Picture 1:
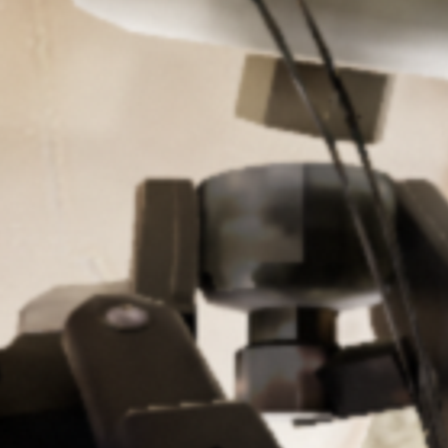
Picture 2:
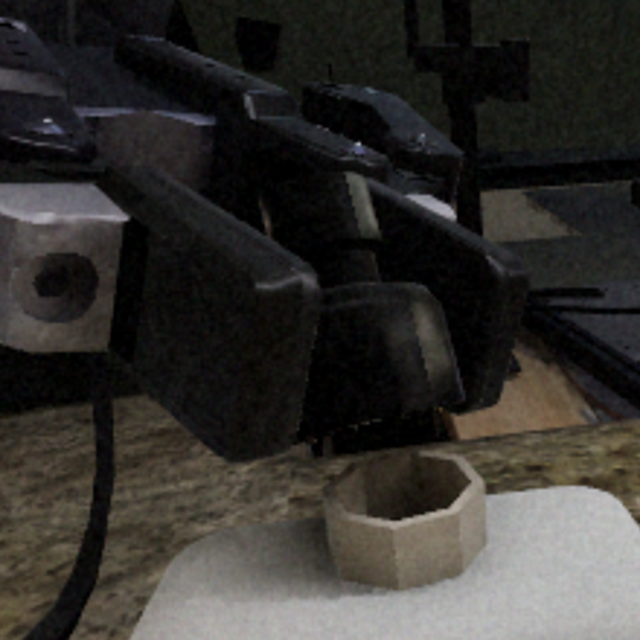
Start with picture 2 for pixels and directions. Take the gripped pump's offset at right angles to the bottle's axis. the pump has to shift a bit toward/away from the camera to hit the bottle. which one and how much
toward, 2.3 mm
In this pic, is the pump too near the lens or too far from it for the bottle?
Too far
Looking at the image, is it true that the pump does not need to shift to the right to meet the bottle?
No
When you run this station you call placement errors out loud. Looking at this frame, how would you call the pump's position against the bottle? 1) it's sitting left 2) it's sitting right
1
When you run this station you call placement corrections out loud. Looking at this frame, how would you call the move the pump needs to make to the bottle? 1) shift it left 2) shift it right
2
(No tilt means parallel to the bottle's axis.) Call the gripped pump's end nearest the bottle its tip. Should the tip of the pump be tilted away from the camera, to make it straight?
Yes
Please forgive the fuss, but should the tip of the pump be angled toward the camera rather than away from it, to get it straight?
No
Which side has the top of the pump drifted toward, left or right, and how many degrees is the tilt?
Left, 8°
